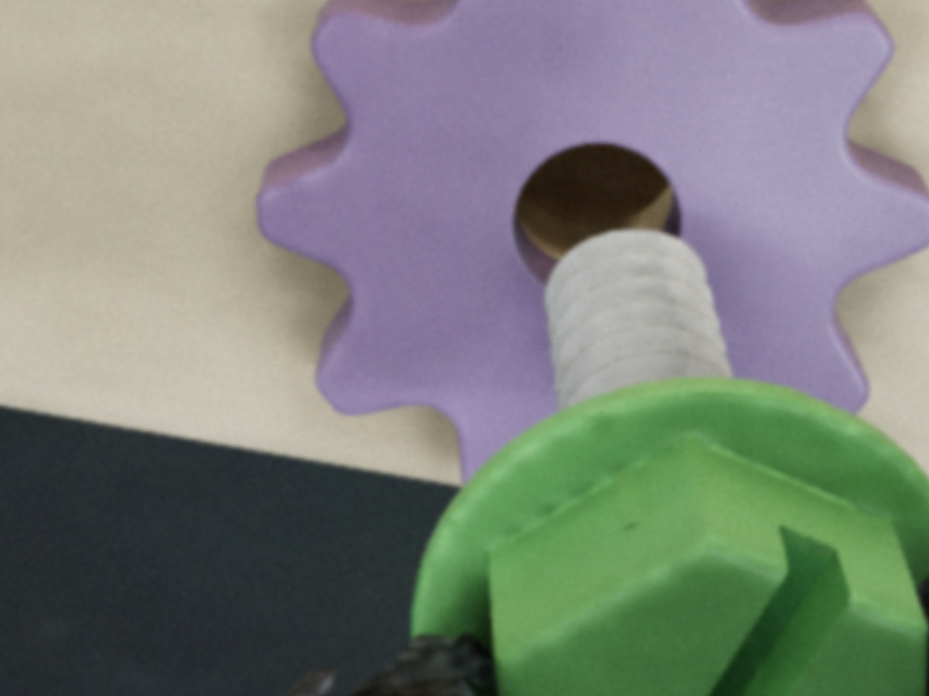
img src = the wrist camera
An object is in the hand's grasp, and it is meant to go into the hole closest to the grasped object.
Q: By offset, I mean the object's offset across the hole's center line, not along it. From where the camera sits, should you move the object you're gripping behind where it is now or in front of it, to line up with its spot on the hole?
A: In front
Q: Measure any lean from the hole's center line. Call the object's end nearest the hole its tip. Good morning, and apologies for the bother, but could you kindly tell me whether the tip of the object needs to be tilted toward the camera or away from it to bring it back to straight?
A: Away
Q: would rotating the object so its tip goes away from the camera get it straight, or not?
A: yes
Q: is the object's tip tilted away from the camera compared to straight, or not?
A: no
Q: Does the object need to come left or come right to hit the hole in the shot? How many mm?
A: Left, 2.2 mm
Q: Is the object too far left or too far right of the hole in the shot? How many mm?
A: Right, 2.2 mm
